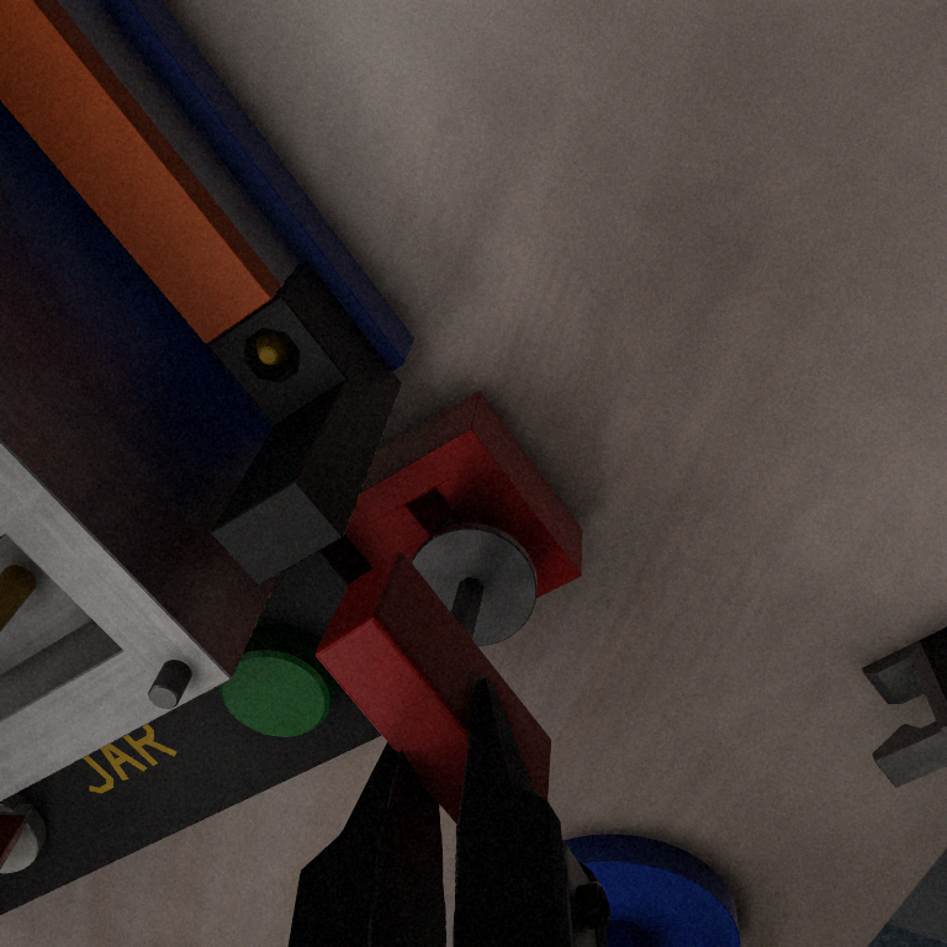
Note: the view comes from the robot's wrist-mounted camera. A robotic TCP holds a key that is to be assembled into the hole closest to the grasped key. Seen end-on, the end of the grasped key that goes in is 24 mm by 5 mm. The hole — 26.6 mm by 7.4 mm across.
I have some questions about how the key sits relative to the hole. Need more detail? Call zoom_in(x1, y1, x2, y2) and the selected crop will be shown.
zoom_in(170, 330, 660, 820)
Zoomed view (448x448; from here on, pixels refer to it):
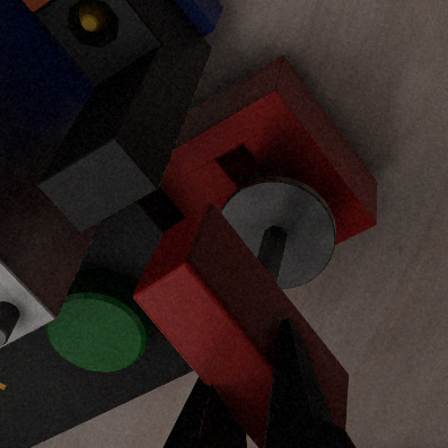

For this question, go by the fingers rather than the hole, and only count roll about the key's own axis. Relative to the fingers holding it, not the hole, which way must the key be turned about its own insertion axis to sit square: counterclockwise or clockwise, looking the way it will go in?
Clockwise

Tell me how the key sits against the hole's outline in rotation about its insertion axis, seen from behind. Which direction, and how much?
Counterclockwise, 2 degrees

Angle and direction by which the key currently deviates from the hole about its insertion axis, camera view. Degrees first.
2° counterclockwise

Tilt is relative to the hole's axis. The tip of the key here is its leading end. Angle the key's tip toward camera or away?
toward

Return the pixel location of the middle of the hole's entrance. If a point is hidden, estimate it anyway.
(263, 194)

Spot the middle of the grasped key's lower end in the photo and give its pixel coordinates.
(282, 208)

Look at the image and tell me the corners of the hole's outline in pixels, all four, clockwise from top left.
(216, 159), (243, 144), (309, 227), (283, 241)

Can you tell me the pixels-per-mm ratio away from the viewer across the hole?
3.6

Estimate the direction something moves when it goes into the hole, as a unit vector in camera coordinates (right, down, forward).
[0.10, -0.49, 0.87]

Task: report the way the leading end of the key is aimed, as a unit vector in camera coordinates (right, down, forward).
[0.11, -0.33, 0.94]

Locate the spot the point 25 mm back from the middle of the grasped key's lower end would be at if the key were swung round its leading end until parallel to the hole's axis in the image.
(271, 275)

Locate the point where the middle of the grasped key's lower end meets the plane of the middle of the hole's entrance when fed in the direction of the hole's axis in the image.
(284, 199)
